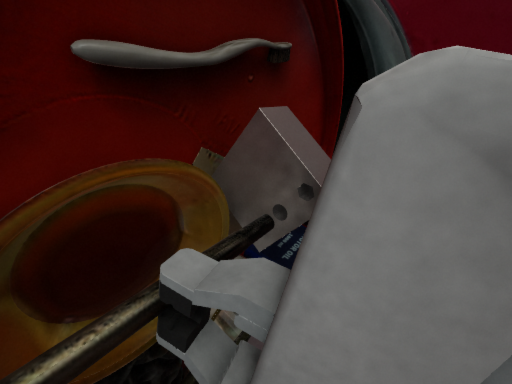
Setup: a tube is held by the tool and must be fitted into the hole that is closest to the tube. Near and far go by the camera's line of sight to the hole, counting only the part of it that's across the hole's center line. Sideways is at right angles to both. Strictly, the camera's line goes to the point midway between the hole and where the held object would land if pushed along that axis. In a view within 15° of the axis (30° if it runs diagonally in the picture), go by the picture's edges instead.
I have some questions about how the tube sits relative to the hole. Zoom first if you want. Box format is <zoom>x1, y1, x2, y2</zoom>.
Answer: <zoom>230, 180, 330, 280</zoom>
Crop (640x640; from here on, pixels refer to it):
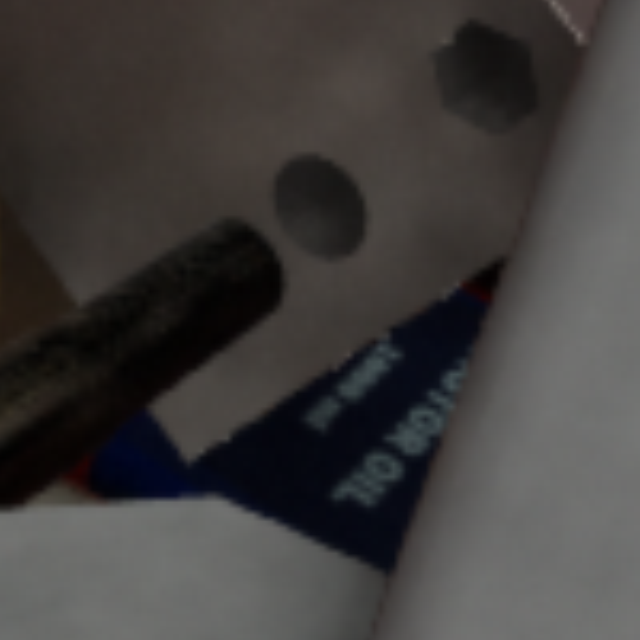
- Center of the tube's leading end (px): (244, 266)
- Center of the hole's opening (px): (319, 207)
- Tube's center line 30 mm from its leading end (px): (50, 399)
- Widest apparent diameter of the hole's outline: 114 px
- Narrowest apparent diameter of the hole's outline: 85 px
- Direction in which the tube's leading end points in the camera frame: [0.63, -0.32, 0.71]
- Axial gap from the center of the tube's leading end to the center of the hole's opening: 19.8 mm
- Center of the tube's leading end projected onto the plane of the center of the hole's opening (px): (344, 199)

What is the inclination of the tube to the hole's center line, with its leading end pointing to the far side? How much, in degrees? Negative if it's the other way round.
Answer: -1

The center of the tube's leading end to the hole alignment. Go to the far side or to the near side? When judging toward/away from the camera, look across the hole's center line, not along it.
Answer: Far side

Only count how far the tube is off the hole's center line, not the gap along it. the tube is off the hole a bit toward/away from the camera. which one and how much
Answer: toward, 3.9 mm
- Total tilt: 1°
